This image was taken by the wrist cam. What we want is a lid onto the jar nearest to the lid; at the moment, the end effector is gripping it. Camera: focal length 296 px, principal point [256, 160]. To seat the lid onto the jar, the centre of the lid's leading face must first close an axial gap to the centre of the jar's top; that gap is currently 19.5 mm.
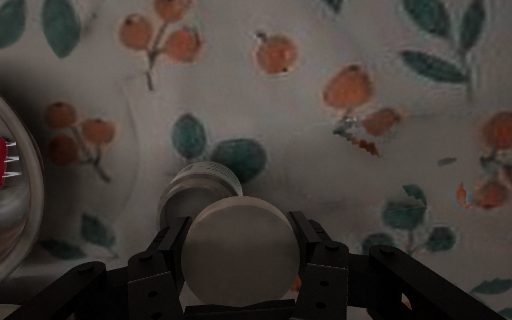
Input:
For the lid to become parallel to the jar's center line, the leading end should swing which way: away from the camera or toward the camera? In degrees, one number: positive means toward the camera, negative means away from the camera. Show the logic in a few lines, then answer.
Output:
Leading end at [241, 248]
10 mm back along its center line: [241, 259]
If it were straight, that would be at [241, 259]
The difference has a component of 0.0 px away from the camera
At about 2.13 px/mm, that's 0.0 / 2.13 = 0.0 mm
Its tail end leans asin(0.0 / 10) = 0° that way
Answer: 0
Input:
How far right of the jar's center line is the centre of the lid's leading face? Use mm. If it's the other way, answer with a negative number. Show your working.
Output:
Leading end at [241, 248], jar at [197, 223]
Gap along the axis ≈ 19.5 mm
Pushed straight on, it lands at [240, 230]
Its miss has a component of 43.9 px right
Scale that way ≈ 1.91 px/mm
Offset = 43.9 / 1.91 = 23.0 mm
Answer: 23.0
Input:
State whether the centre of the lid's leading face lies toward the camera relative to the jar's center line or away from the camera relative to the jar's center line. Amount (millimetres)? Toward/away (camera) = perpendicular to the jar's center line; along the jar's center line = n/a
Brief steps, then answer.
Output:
Leading end at [241, 248], jar at [197, 223]
Gap along the axis ≈ 19.5 mm
Pushed straight on, it lands at [240, 230]
Its miss has a component of 1.1 px away from the camera
Scale that way ≈ 1.79 px/mm
Offset = 1.1 / 1.79 = 0.6 mm
Answer: 0.6 mm away
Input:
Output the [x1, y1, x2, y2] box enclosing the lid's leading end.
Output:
[185, 195, 295, 296]
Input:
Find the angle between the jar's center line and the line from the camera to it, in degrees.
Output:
24
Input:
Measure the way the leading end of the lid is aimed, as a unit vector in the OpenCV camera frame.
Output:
[-0.05, -0.20, 0.98]
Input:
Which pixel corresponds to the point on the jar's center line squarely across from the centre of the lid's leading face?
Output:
[191, 240]
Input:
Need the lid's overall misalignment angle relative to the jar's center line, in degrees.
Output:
0
